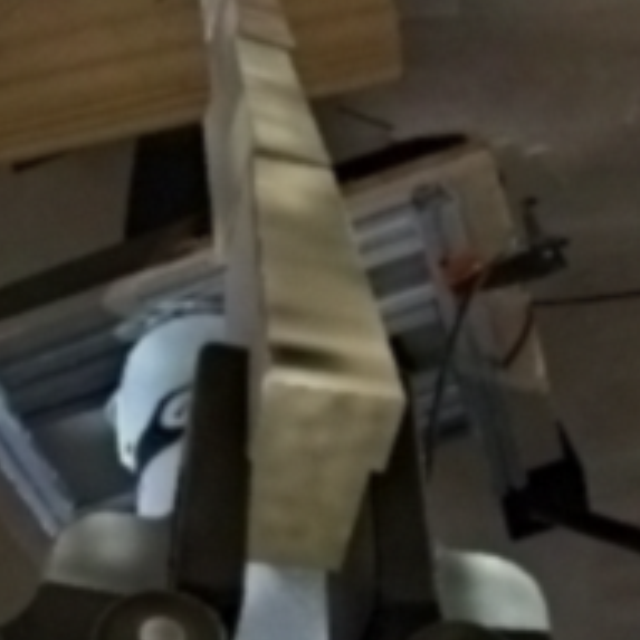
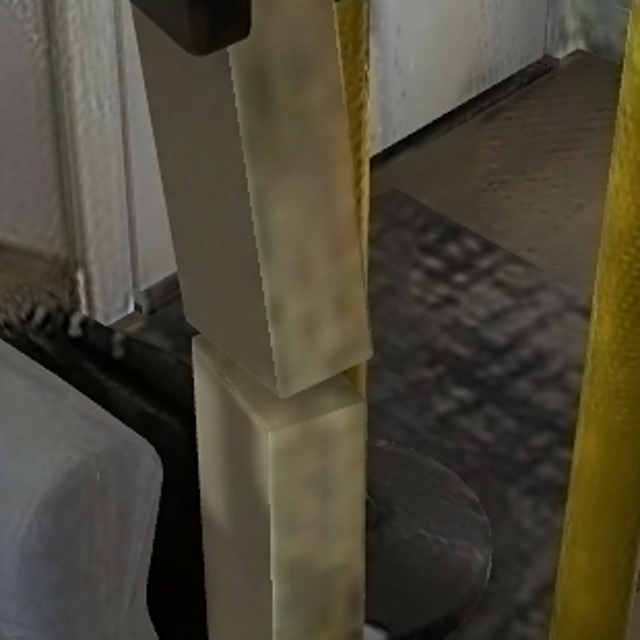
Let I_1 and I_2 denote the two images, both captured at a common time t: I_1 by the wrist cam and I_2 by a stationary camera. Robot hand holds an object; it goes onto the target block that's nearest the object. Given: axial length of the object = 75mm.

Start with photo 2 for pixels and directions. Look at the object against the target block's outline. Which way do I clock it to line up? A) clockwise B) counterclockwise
A
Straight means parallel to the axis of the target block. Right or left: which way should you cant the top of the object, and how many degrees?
Right, 5.3 degrees
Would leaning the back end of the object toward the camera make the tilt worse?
No
